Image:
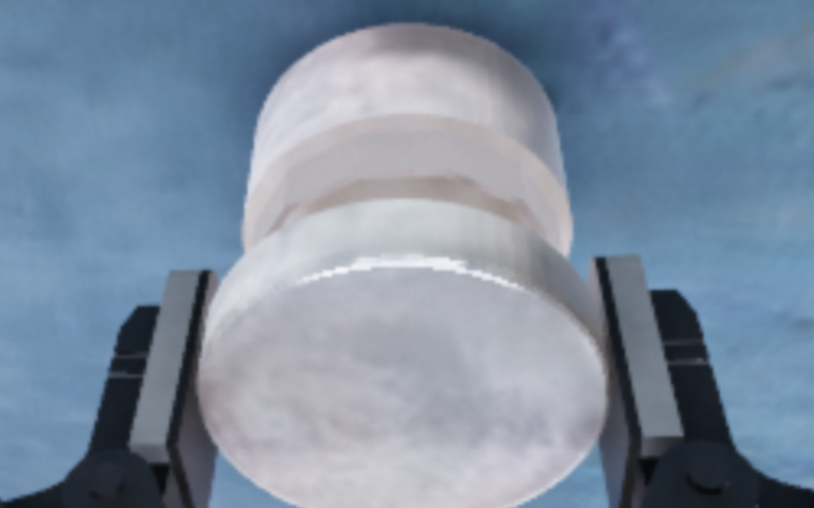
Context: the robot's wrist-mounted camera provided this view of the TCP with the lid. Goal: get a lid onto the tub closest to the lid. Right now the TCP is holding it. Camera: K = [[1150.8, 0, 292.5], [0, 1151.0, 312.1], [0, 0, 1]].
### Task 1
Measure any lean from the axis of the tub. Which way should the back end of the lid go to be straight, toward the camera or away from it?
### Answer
Away from the camera, by 3°.

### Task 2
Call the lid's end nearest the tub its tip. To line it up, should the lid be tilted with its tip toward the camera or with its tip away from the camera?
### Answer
Tilt it 3° with its tip toward the camera.

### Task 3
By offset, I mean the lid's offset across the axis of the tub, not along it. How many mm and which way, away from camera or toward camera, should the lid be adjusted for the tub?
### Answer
8.7 mm away from the camera.

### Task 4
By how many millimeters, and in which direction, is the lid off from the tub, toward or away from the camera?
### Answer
8.7 mm toward the camera
